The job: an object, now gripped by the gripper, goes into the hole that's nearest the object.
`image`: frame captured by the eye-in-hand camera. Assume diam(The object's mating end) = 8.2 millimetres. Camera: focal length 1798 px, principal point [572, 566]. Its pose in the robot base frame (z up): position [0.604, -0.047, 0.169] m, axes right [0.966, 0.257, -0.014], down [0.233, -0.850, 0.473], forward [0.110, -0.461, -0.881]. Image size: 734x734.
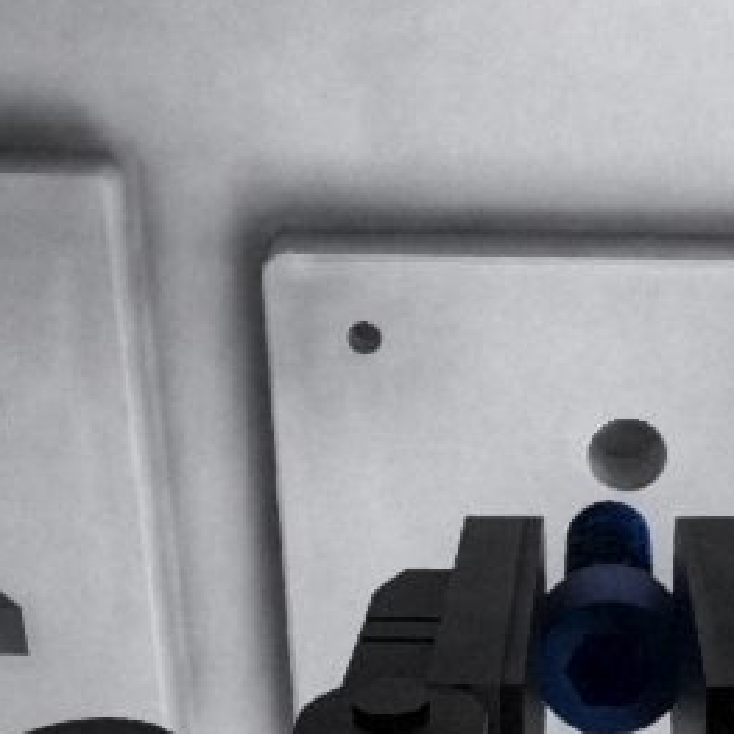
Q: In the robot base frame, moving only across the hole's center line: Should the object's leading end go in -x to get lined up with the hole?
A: No
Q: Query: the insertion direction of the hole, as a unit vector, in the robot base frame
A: [0.00, 0.00, -1.00]
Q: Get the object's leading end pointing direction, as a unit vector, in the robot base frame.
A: [0.02, -0.08, -1.00]
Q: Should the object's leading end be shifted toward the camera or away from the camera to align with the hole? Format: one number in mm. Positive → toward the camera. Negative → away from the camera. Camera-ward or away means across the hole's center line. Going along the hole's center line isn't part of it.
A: -5.0
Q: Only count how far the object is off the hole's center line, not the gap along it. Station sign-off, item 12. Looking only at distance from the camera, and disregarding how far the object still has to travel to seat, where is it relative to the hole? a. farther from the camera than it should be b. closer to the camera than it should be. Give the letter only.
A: b
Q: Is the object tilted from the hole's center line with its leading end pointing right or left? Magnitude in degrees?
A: Left, 0.2°
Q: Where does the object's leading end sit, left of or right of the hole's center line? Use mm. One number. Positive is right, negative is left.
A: -2.1
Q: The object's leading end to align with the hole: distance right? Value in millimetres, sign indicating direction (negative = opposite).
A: 2.1
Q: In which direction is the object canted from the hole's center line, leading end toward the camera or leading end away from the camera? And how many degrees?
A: Away, 4.6°
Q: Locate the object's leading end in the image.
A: [608, 538]
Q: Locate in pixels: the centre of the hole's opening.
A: [626, 455]
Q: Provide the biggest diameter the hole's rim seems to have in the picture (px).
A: 78 px
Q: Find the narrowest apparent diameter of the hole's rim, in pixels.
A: 71 px
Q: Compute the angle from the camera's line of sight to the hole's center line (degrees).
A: 24.7°
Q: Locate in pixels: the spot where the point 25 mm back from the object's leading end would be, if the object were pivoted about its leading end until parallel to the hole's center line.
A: [609, 674]
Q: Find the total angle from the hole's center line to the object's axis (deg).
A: 4.6°
